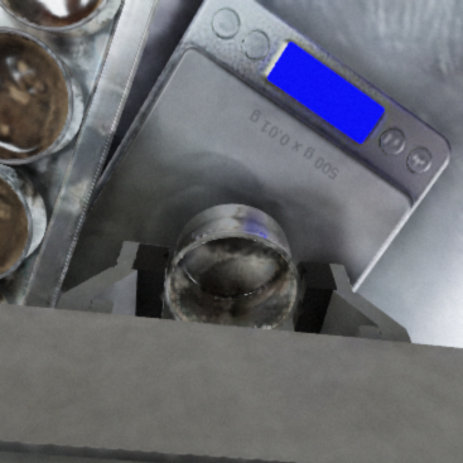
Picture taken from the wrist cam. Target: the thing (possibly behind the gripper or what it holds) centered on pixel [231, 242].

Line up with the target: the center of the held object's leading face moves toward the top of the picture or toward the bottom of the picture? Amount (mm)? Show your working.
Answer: Leading end at [232, 252], target at [231, 242]
Gap along the axis ≈ 13.8 mm
Pushed straight on, it lands at [231, 244]
Its miss has a component of 2.2 px toward the bottom of the picture
Scale that way ≈ 2.64 px/mm
Offset = 2.2 / 2.64 = 0.8 mm
=> 0.8 mm up

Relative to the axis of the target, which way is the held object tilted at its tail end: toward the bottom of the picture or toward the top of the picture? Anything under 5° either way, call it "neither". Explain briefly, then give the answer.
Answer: Leading end at [232, 252]
20 mm back along its center line: [232, 285]
If it were straight, that would be at [234, 265]
The difference has a component of 20.8 px toward the bottom of the picture
At about 3.08 px/mm, that's 20.8 / 3.08 = 6.8 mm
Its tail end leans asin(6.8 / 20) = 20° that way, so its leading end points toward the top of the picture
=> down

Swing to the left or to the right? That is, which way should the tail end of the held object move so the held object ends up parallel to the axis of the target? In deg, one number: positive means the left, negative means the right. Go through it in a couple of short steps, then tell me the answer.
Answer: Leading end at [232, 252]
20 mm back along its center line: [232, 285]
If it were straight, that would be at [234, 265]
The difference has a component of 1.4 px to the left
At about 3.18 px/mm, that's 1.4 / 3.18 = 0.4 mm
Its tail end leans asin(0.4 / 20) = 1° that way, so its leading end points to the right
=> -1

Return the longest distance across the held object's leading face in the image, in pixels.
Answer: 111

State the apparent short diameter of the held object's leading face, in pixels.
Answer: 95

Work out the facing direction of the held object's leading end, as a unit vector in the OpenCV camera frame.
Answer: [-0.01, -0.56, 0.83]
